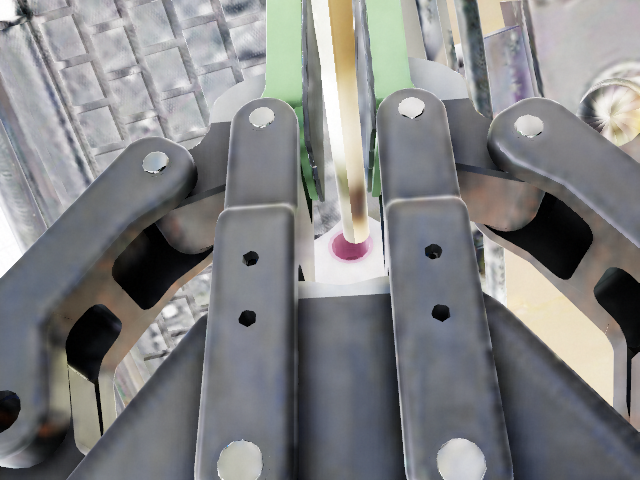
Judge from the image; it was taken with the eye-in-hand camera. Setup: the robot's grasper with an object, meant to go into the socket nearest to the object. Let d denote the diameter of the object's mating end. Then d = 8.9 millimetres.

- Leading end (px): (356, 232)
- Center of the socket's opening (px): (350, 245)
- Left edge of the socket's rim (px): (331, 247)
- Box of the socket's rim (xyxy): [331, 231, 369, 260]
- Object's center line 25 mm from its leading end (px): (351, 184)
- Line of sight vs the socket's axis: 39 deg
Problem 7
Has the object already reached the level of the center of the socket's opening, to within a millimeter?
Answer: No
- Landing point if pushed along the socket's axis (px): (357, 244)
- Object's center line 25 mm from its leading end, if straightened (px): (351, 181)
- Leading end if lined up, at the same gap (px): (349, 234)
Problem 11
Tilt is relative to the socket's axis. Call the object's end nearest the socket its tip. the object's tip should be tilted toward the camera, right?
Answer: yes
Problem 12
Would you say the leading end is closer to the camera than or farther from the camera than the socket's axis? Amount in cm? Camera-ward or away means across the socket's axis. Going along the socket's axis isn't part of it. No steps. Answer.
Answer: 0.01 cm farther
